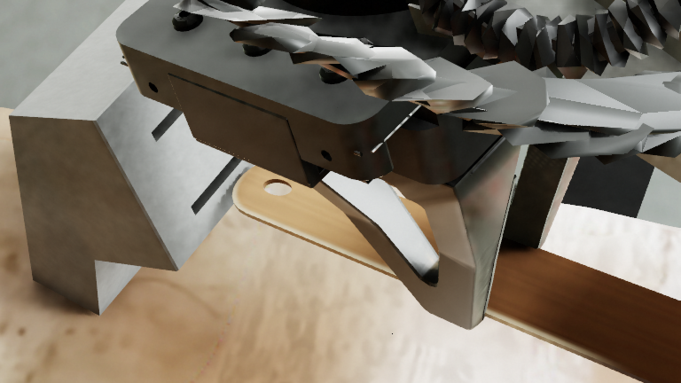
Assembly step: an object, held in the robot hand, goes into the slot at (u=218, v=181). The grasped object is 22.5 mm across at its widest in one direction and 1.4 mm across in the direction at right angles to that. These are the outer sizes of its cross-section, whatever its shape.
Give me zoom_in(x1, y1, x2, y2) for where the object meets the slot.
zoom_in(180, 70, 450, 340)
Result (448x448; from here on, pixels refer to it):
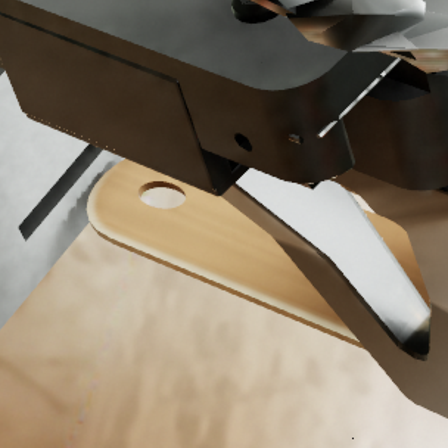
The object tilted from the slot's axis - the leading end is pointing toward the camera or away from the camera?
Away
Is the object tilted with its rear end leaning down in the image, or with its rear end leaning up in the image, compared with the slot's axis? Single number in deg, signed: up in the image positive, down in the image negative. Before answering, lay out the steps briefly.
Leading end at (107,175)
30 mm back along its center line: (239,228)
If it were straight, that would be at (253,188)
The difference has a component of 41.0 px down in the image
At about 6.46 px/mm, that's 41.0 / 6.46 = 6.3 mm
Its rear end leans asin(6.3 / 30) = 12° that way, so its leading end points up in the image
Answer: -12
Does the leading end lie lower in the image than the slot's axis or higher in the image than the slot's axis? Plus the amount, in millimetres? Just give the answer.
2.1 mm higher
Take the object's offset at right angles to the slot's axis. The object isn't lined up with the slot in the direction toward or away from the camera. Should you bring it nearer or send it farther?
Nearer
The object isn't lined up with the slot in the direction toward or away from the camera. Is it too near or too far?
Too far
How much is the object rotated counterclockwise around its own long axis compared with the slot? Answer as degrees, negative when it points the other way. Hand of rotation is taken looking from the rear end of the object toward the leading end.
1
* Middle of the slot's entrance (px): (63,185)
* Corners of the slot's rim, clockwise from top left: (100,130), (107,144), (25,241), (17,227)
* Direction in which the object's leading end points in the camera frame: [-0.72, -0.28, 0.63]
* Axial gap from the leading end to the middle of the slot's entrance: 1.5 mm
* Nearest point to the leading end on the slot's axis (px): (70,185)
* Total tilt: 13°
